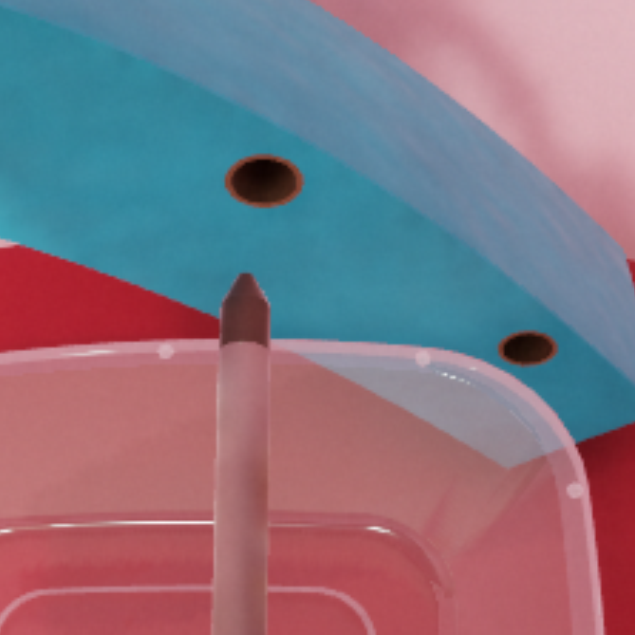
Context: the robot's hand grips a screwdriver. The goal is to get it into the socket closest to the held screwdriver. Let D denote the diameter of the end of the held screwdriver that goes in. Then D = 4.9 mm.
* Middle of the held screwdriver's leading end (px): (245, 274)
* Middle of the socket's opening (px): (264, 181)
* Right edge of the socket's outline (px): (297, 182)
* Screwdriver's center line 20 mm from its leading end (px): (242, 454)
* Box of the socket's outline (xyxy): [231, 159, 296, 203]
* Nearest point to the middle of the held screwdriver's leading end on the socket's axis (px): (264, 316)
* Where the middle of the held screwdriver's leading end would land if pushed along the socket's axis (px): (247, 141)
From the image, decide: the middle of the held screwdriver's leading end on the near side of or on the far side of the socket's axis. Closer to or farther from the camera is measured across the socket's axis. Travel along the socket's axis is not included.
Near side
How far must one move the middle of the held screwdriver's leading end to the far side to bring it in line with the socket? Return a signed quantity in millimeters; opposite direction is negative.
6.6
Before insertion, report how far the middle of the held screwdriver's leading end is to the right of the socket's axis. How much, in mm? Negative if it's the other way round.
-1.9
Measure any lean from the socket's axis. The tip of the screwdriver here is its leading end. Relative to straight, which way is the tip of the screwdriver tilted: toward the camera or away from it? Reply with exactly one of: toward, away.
toward
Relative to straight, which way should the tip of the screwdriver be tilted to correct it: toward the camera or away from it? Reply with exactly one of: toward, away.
away
